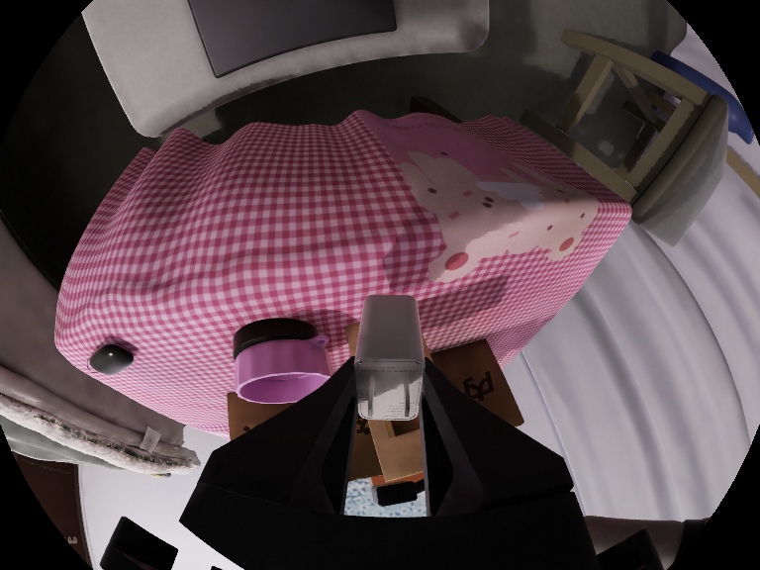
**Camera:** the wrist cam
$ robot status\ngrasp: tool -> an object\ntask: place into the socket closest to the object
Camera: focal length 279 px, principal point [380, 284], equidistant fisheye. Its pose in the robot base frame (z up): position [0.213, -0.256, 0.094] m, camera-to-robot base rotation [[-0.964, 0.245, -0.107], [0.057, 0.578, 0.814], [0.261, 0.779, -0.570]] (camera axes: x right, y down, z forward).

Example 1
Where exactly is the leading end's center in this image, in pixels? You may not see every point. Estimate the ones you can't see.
[388, 384]
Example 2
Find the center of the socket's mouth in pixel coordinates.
[401, 394]
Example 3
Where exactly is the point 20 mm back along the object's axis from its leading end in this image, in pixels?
[389, 356]
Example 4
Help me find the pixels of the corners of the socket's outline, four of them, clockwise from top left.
[368, 367], [412, 352], [436, 423], [389, 438]
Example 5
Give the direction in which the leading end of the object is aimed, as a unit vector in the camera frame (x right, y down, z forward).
[0.00, 0.87, 0.50]
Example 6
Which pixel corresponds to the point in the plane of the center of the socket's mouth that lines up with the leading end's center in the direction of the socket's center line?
[398, 394]
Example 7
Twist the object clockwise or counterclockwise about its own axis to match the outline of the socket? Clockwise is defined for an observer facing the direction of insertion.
Counterclockwise
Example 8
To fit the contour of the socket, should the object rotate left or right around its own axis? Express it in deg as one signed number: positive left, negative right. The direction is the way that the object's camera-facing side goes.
-15
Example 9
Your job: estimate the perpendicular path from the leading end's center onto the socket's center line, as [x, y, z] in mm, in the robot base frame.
[-1.4, -0.2, 0.8]
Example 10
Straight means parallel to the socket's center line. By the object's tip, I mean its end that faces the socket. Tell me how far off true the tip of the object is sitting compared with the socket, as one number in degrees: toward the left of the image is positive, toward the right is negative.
11°
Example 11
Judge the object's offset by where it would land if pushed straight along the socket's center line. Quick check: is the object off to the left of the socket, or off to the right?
It's off to the left.
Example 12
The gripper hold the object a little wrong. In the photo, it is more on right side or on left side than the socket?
Left side
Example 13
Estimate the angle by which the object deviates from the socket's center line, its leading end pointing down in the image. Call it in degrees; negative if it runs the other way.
27
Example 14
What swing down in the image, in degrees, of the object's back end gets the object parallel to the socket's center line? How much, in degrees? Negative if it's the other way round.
27
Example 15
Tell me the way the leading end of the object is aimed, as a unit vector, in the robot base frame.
[0.15, 0.91, 0.39]
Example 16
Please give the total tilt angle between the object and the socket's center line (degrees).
30
